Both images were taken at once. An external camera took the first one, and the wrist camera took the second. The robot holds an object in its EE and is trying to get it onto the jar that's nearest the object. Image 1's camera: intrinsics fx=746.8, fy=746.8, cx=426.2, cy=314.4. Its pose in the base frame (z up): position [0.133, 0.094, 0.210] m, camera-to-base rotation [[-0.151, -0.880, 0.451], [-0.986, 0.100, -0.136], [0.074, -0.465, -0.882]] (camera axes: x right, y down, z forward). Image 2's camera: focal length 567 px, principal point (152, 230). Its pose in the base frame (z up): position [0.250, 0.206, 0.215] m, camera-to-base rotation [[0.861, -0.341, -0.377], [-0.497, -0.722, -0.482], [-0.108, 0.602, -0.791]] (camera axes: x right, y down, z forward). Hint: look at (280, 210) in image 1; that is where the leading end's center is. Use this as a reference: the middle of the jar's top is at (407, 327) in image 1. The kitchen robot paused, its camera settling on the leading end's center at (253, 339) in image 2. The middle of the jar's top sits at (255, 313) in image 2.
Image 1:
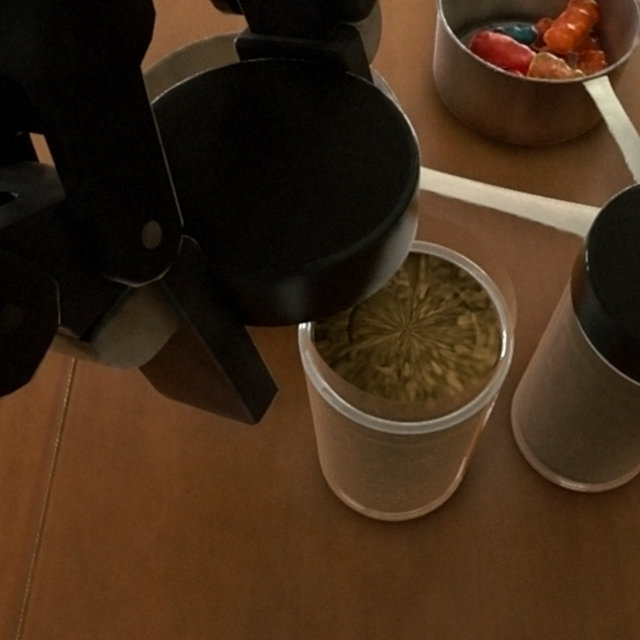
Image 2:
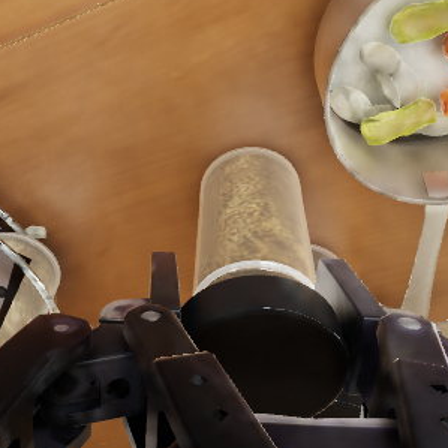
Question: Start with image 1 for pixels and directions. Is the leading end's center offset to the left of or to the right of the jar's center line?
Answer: Left

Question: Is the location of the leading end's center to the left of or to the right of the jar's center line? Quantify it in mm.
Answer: Left, 22.0 mm

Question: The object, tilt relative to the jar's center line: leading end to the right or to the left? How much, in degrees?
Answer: Right, 1.0°

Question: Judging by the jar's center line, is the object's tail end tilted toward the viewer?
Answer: No

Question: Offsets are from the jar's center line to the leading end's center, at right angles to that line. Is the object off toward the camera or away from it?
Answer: away

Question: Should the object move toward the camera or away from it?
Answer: toward
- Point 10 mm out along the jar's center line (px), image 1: (410, 303)
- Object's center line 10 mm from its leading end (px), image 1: (272, 167)
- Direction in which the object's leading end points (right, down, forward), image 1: [-0.05, 0.53, 0.84]
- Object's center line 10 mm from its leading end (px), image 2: (257, 368)
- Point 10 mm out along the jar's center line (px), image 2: (256, 336)
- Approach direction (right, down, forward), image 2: [0.11, -0.60, 0.79]
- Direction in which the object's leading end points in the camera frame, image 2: [0.04, -0.56, 0.82]
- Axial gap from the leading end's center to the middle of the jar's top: 31.9 mm
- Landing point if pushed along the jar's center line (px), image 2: (249, 262)
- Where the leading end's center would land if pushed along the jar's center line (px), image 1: (296, 304)

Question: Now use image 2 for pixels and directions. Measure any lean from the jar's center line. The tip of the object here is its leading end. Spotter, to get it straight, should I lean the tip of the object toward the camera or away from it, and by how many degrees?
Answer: Toward the camera, 2.3°

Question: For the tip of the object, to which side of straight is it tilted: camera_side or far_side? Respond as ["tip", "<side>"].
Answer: ["tip", "far_side"]
